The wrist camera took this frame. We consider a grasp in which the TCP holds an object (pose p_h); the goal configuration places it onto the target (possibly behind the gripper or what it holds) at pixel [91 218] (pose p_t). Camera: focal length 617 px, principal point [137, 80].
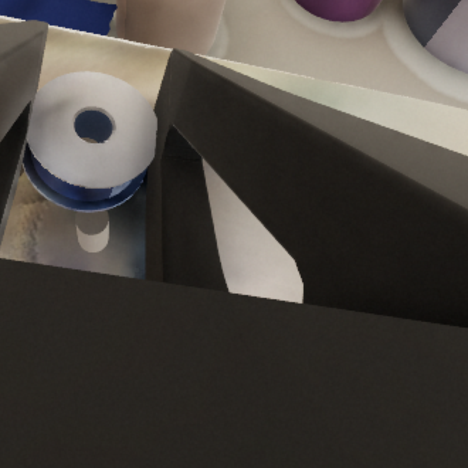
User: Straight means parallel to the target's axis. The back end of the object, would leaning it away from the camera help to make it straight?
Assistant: No
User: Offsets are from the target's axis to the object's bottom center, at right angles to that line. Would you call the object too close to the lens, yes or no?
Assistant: No
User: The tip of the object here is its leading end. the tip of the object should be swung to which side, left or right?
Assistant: right
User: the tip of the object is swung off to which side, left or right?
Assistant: left
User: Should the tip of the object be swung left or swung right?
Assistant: It should be swung right.
